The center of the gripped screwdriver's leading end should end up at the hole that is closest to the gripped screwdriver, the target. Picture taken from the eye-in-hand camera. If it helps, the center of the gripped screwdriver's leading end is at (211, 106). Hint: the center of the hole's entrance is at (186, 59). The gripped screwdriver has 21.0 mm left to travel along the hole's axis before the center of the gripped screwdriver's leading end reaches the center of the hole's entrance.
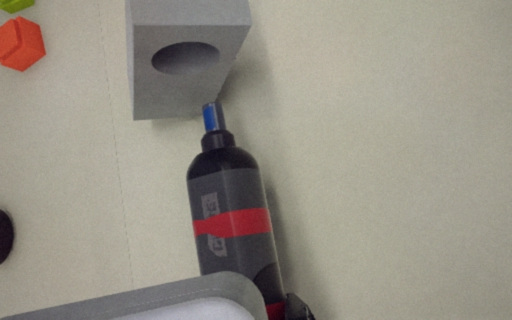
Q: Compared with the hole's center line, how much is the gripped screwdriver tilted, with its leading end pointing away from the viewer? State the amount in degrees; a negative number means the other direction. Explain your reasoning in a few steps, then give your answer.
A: If it were straight, the gripped screwdriver would be seen about 69° from end-on
It's seen about 69° from end-on
Its rear end leans 69 - 69 = 0°
Final answer: 0
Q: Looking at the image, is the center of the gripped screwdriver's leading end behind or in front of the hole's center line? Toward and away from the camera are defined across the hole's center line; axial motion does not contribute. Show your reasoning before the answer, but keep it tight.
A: Leading end at (211, 106), hole at (186, 59)
Gap along the axis ≈ 21.0 mm
Pushed straight in, it lands at (205, 66)
Its miss has a component of 9.3 px away from the viewer
Scale that way ≈ 0.96 px/mm
Offset = 9.3 / 0.96 = 9.7 mm
Final answer: Behind
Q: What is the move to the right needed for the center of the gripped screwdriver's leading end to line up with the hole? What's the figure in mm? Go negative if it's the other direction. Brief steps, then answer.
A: Leading end at (211, 106), hole at (186, 59)
Gap along the axis ≈ 21.0 mm
Pushed straight in, it lands at (205, 66)
Its miss has a component of 17.3 px to the right
Scale that way ≈ 2.07 px/mm
Offset = 17.3 / 2.07 = 8.4 mm
Final answer: -8.4
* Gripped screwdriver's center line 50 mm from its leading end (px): (229, 207)
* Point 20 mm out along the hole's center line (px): (192, 99)
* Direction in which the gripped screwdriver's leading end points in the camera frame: [-0.18, -0.96, 0.21]
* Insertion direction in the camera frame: [-0.18, -0.96, 0.21]
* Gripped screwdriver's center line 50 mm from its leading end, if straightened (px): (228, 207)
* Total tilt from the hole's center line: 1 degree
